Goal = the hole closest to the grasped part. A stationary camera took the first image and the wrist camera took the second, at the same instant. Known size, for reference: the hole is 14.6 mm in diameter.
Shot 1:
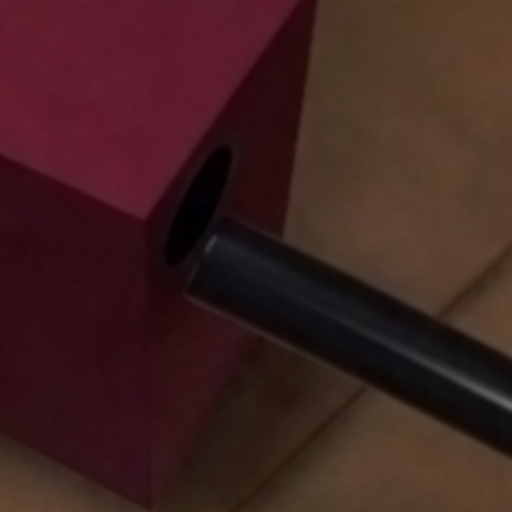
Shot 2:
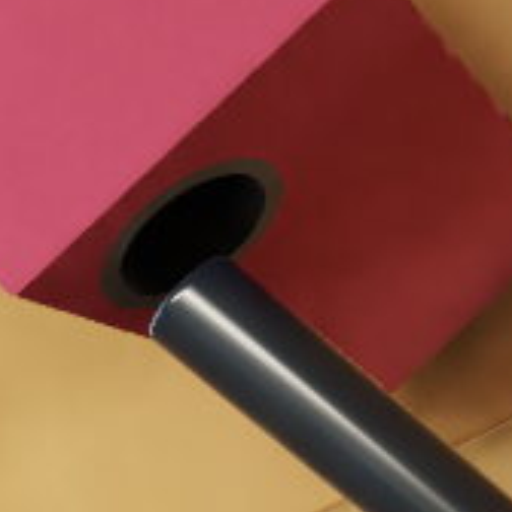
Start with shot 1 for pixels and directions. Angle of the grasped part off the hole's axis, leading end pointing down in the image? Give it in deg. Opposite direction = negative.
0

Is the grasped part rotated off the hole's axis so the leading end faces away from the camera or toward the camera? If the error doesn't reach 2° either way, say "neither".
Toward

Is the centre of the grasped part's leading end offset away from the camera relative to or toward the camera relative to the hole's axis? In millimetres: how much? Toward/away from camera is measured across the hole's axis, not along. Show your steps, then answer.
Shot 1: leading end at x=201, y=253, hole at x=199, y=206
Shot 2: leading end at x=188, y=296, hole at x=195, y=235
Let g be the gap along the axis, d the offset away from shot 1's camera, and s the offset downward in shot 1
s ≈ 4.4 mm
In shot 1 it looks 2.4 mm out along the axis: 0.97 g + 0.25 d = 2.4
In shot 2 it looks -4.0 mm across the axis (right is positive): 0.64 d - 0.77 s = -4.0
Solving: g = 2.7 mm, d = -1.0 mm
Answer: Toward, 1.0 mm

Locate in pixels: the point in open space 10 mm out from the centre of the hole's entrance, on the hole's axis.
x=282, y=245

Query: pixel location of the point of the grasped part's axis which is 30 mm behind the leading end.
x=454, y=379

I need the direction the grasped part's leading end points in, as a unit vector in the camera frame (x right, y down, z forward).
[-0.90, -0.43, -0.05]

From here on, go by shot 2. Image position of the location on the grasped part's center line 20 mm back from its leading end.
x=375, y=452

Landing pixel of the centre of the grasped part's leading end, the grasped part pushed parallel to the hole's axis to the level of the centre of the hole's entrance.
x=166, y=272

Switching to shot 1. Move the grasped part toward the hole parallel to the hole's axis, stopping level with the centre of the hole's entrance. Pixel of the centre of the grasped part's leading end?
x=179, y=242

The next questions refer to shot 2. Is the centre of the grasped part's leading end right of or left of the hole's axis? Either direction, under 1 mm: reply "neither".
Left
